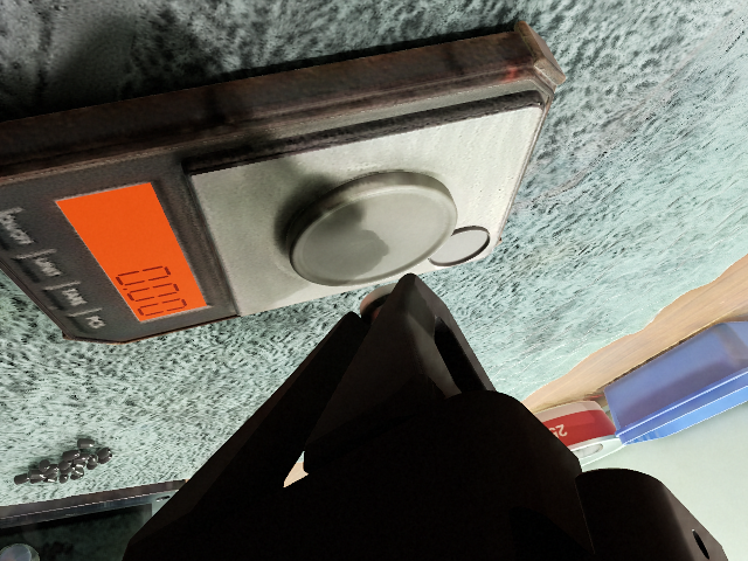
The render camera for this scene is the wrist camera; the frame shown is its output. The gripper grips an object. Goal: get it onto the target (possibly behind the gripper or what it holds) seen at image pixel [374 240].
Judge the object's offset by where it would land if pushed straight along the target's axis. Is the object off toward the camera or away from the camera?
away from the camera
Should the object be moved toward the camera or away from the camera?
toward the camera
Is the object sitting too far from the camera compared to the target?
Yes
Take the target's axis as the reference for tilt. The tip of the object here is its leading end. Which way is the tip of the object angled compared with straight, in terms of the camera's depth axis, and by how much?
Away from the camera, 8°
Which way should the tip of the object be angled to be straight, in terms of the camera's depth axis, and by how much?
Toward the camera, 8°
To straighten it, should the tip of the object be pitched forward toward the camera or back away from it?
The tip should be pitched forward toward the camera.
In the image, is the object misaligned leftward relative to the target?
Yes
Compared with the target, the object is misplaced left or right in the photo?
Left
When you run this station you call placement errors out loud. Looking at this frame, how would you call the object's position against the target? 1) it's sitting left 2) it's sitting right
1
